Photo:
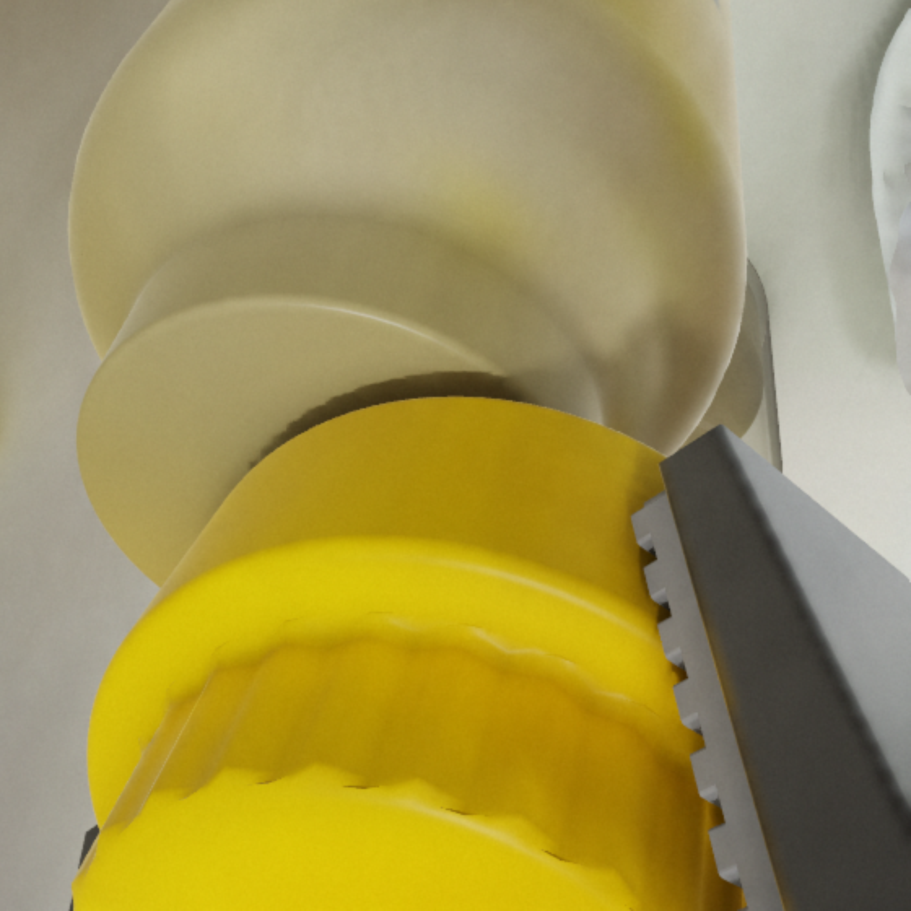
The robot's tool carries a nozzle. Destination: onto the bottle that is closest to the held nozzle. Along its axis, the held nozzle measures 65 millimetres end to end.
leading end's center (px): (488, 676)
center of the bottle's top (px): (326, 514)
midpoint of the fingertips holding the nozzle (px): (451, 716)
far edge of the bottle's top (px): (305, 663)
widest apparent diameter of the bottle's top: 537 px
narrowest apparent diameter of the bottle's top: 352 px
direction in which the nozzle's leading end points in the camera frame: [0.26, -0.44, 0.86]
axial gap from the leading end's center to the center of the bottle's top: 13.3 mm
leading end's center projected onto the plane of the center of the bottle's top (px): (505, 557)
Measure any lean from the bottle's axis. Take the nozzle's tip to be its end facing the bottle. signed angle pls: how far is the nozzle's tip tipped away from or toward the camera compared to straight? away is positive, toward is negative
+13°
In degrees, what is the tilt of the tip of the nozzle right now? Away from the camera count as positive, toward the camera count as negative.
+13°
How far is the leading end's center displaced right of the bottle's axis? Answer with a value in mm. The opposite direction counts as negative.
+17.2
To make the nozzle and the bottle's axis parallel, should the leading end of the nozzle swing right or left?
left
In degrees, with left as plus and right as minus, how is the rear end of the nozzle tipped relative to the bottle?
+6°
